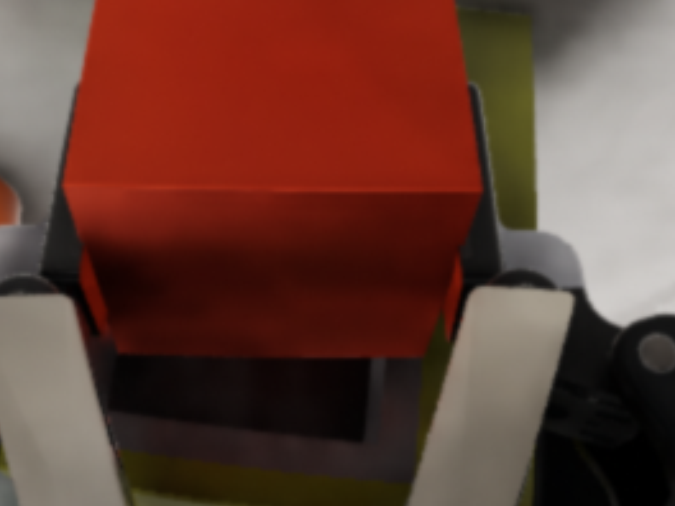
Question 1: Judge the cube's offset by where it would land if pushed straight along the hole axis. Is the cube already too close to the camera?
No
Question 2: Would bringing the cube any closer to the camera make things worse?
No
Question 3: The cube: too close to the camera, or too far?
Too far
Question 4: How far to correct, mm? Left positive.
6 mm
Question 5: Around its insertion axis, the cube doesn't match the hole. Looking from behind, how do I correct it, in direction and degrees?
Clockwise by 6°
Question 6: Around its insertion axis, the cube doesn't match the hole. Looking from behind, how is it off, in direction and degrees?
Counter-clockwise by 6°
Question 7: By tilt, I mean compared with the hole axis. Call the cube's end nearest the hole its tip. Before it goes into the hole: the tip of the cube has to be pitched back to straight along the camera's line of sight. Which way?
Away from the lens
